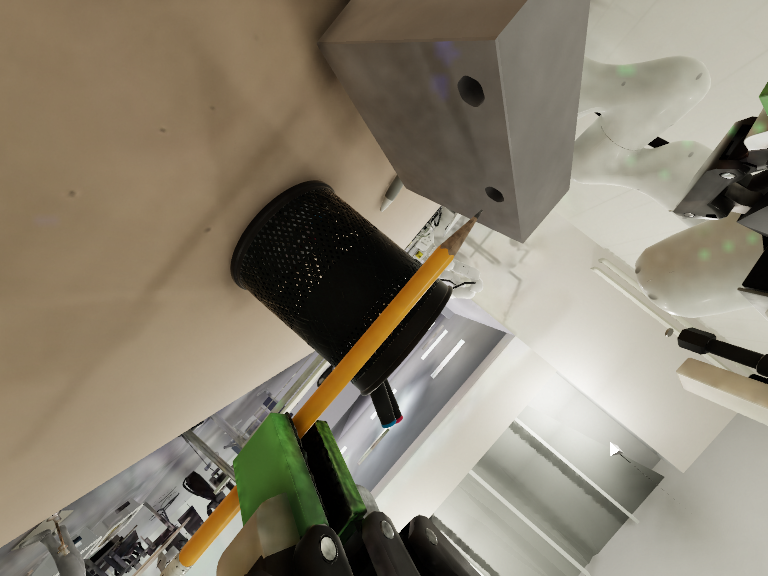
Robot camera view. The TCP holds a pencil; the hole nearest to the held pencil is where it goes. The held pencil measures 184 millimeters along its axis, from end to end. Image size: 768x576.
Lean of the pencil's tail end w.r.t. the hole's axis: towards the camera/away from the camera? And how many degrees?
0°

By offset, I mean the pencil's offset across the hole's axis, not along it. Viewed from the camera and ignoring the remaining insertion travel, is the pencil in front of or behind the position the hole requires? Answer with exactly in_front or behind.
behind

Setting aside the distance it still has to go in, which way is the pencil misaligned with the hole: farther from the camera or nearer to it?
Farther
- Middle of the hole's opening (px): [494, 194]
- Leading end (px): [482, 210]
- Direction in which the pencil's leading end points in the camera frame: [0.65, -0.76, -0.02]
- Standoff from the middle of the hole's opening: 5.7 mm
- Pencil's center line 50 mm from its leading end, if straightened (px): [392, 316]
